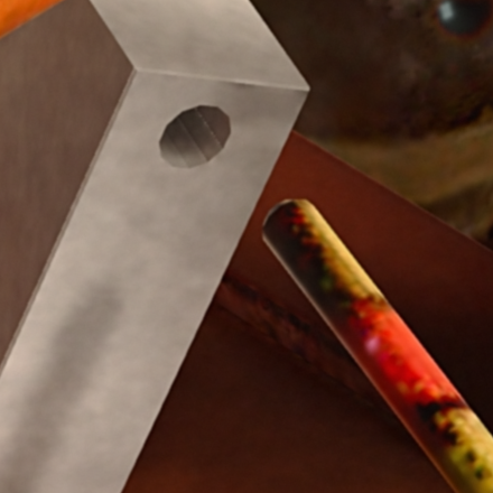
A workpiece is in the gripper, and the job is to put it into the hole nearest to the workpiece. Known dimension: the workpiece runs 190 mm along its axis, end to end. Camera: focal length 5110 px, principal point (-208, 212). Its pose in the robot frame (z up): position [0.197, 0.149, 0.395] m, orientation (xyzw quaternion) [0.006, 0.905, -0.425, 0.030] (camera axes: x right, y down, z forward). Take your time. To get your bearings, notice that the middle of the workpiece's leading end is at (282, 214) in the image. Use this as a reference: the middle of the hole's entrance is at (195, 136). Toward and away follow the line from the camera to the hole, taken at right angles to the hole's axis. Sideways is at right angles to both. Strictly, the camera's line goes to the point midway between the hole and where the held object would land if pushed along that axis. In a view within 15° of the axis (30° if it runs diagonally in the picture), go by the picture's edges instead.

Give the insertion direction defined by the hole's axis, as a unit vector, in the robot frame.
[0.34, -0.94, 0.00]
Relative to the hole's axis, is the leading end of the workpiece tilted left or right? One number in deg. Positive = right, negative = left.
-3
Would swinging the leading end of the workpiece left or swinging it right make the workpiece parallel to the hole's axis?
right
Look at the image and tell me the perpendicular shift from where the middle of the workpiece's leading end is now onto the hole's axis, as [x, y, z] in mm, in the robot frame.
[2.7, 1.0, -2.2]
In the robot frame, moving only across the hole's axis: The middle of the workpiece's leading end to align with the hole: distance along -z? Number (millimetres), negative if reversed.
2.2
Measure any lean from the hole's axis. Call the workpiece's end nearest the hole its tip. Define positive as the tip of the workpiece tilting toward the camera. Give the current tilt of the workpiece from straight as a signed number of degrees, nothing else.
8
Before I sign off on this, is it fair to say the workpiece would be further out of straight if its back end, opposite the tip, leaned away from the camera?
Yes
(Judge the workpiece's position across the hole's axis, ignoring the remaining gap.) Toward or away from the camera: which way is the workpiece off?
Toward the camera
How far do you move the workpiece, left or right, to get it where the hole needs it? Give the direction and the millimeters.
3.5 mm left
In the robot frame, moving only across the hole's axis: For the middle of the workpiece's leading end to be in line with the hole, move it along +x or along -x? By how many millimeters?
2.7 mm +x
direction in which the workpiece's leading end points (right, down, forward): [-0.43, -0.64, 0.64]
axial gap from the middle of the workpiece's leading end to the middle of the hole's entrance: 20.3 mm
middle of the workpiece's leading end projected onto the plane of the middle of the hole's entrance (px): (216, 116)
